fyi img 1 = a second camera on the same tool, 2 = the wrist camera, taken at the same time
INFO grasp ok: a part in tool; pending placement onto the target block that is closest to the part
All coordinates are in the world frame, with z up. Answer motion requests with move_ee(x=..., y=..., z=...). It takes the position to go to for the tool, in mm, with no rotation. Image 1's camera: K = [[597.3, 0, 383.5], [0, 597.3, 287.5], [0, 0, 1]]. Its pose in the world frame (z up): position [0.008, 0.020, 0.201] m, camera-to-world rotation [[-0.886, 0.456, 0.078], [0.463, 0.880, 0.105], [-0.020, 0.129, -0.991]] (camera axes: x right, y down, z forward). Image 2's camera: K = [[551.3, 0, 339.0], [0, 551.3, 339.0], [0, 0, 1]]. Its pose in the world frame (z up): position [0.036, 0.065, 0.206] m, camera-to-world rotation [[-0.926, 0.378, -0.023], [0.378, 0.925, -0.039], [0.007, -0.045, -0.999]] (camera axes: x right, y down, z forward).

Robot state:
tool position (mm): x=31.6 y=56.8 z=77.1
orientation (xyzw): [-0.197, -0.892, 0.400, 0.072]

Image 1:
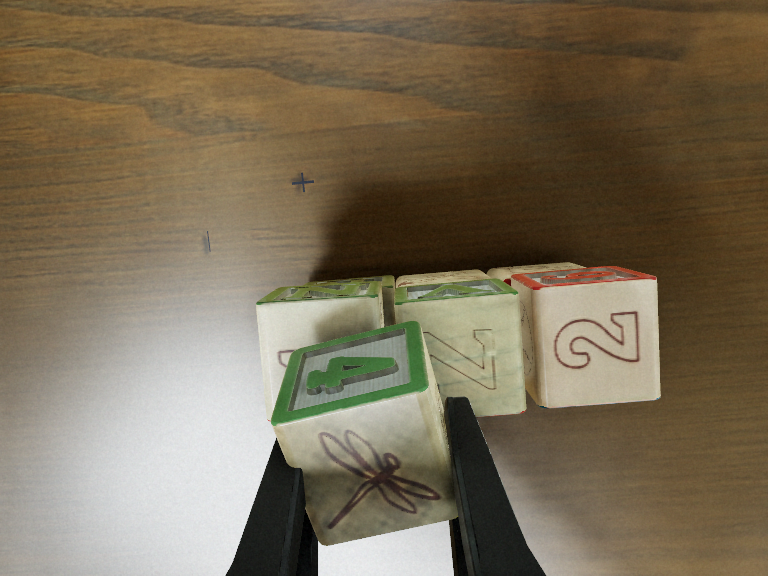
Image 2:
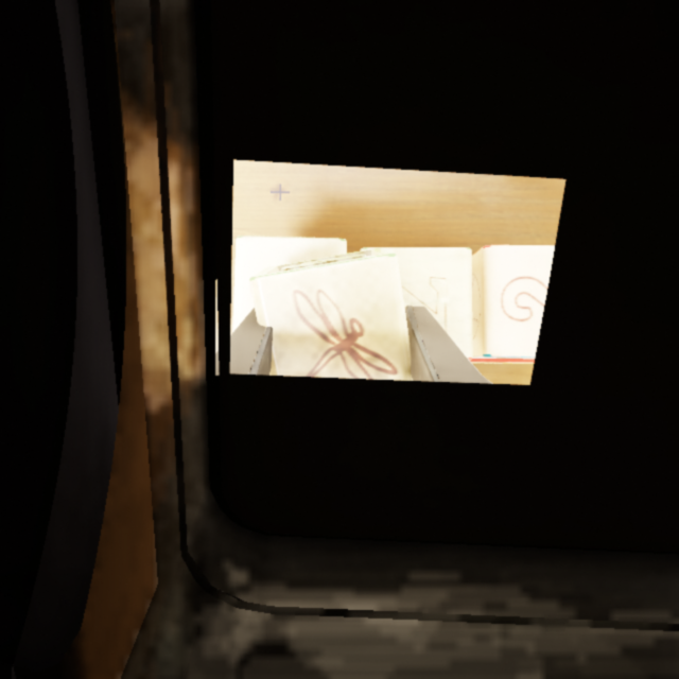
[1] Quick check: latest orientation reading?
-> [-0.197, -0.892, 0.400, 0.072]
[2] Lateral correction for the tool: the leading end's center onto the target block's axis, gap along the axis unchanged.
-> move_ee(x=40.3, y=46.1, z=77.1)
